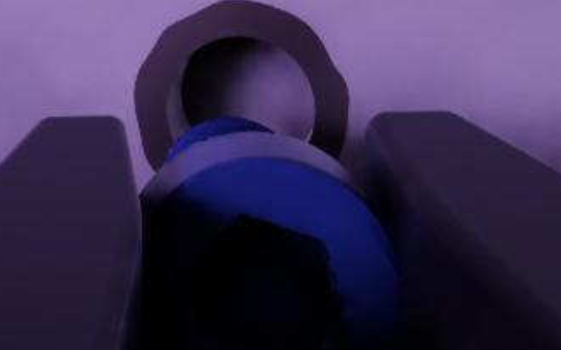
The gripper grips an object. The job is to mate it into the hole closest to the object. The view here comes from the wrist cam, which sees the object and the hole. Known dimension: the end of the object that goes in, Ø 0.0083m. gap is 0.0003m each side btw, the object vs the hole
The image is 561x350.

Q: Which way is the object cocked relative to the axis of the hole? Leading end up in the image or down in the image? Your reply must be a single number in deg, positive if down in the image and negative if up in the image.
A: -1
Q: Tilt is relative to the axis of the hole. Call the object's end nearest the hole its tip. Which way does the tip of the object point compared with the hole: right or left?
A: Left
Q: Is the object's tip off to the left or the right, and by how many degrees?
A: The left, 7°
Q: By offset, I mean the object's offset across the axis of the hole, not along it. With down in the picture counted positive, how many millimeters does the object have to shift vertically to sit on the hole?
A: -4 mm
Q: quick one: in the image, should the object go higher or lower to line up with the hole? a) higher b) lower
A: a
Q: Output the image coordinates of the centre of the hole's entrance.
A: (240, 110)
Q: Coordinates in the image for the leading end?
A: (228, 185)
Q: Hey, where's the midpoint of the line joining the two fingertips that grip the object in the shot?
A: (217, 217)
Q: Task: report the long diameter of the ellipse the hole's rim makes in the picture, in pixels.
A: 151 px
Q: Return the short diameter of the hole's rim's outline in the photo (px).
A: 145 px
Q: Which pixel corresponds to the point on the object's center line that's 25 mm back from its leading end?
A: (257, 270)
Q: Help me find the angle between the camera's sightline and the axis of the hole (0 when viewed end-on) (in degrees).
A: 7°
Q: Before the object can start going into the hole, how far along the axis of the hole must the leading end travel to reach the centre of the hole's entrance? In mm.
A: Unclear when looking along the axis: about 1 to 15 mm. A side view would help.
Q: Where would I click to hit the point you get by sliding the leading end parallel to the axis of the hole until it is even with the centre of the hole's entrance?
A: (234, 175)
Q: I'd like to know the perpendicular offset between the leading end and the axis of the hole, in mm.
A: 4 mm
